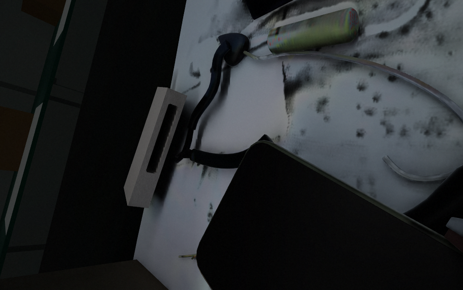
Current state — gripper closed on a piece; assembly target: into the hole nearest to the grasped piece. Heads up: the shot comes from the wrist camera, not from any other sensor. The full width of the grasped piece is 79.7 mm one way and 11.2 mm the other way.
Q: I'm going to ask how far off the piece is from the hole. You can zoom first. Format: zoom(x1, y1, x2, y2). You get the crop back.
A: zoom(110, 40, 360, 290)
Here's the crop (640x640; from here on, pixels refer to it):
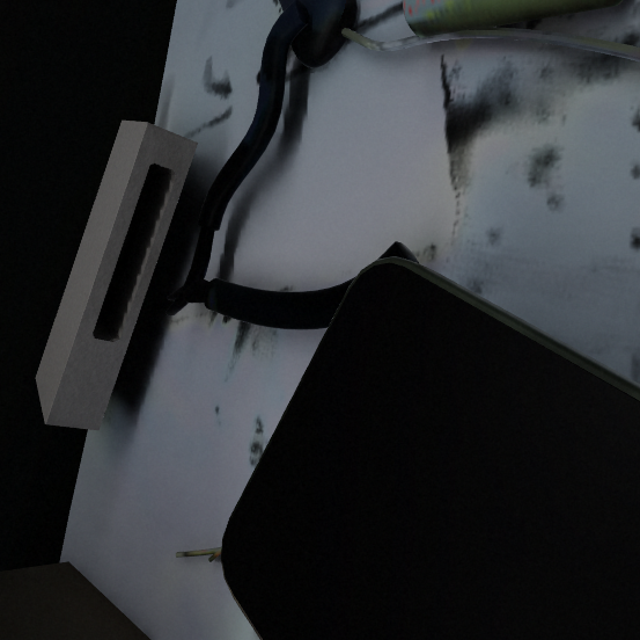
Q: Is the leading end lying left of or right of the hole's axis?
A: right
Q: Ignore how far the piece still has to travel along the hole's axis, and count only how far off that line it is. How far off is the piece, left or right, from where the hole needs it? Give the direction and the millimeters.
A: 1.6 mm right
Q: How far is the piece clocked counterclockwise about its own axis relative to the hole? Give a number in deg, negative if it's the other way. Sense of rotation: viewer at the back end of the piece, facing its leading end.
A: -2.7
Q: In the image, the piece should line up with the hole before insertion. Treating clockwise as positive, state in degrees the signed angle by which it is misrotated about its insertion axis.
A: +2.7°
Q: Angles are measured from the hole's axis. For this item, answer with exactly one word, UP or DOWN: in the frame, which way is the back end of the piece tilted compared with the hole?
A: DOWN
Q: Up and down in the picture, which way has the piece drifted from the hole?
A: Down
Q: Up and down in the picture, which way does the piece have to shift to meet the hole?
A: Up
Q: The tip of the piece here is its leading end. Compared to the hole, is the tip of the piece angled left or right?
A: Left.
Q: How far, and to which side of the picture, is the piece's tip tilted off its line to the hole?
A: 9.6° to the left
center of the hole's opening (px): (134, 254)
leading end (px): (299, 407)
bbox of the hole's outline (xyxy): [91, 161, 177, 343]
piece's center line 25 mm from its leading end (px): (378, 482)
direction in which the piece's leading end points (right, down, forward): [-0.60, -0.41, 0.68]
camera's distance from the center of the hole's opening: 27.0 cm
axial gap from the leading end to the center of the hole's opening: 154.3 mm
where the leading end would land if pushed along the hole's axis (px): (138, 256)
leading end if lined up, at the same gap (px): (293, 403)
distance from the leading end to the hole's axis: 2.0 mm
